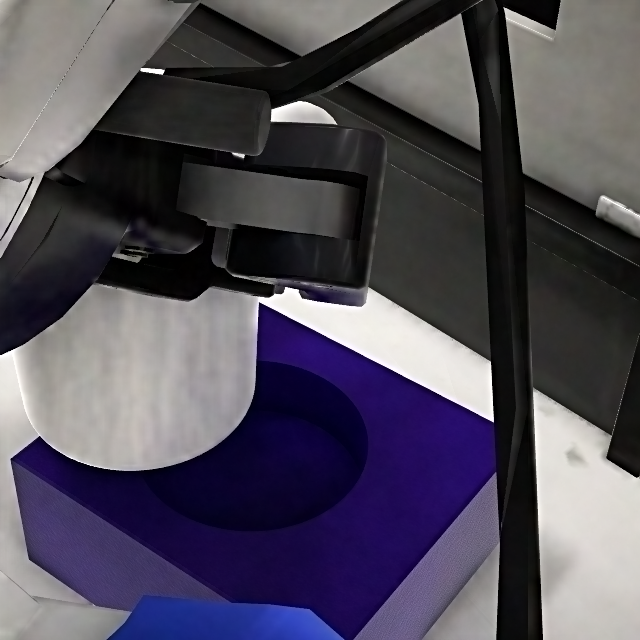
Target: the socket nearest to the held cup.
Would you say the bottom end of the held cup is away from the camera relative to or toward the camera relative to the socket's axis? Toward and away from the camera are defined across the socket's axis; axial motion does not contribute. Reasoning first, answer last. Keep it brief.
Lower end at x=141, y=395, socket at x=252, y=439
Gap along the axis ≈ 12.8 mm
Pushed straight in, it lands at x=143, y=428
Its miss has a component of 17.0 px away from the camera
Scale that way ≈ 2.56 px/mm
Offset = 17.0 / 2.56 = 6.6 mm
Final answer: away
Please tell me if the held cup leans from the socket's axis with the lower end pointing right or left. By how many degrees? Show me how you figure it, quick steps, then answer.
Lower end at x=141, y=395
30 mm back along its center line: x=133, y=311
If it were straight, that would be at x=134, y=313
The difference has a component of 1.3 px left
At about 3.86 px/mm, that's 1.3 / 3.86 = 0.3 mm
Its tail end leans asin(0.3 / 30) = 1° that way, so its lower end points right
Final answer: right, 1°
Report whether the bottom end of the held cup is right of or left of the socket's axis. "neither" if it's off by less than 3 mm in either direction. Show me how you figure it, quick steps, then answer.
Lower end at x=141, y=395, socket at x=252, y=439
Gap along the axis ≈ 12.8 mm
Pushed straight in, it lands at x=143, y=428
Its miss has a component of 107.8 px left
Scale that way ≈ 3.55 px/mm
Offset = 107.8 / 3.55 = 30.4 mm
Final answer: left
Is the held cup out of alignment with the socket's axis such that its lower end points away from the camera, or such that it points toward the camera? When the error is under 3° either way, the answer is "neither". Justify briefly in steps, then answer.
Lower end at x=141, y=395
30 mm back along its center line: x=133, y=311
If it were straight, that would be at x=134, y=313
The difference has a component of 2.1 px away from the camera
At about 2.49 px/mm, that's 2.1 / 2.49 = 0.8 mm
Its tail end leans asin(0.8 / 30) = 2° that way, so its lower end points toward the camera
Final answer: neither
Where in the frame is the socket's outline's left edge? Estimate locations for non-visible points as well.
x=134, y=445
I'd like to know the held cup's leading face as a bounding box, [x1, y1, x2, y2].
[32, 326, 249, 474]
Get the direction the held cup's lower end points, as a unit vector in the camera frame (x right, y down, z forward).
[-0.02, 0.77, 0.64]
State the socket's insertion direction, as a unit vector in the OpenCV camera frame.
[-0.04, 0.75, 0.66]
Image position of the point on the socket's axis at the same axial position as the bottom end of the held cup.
x=252, y=407
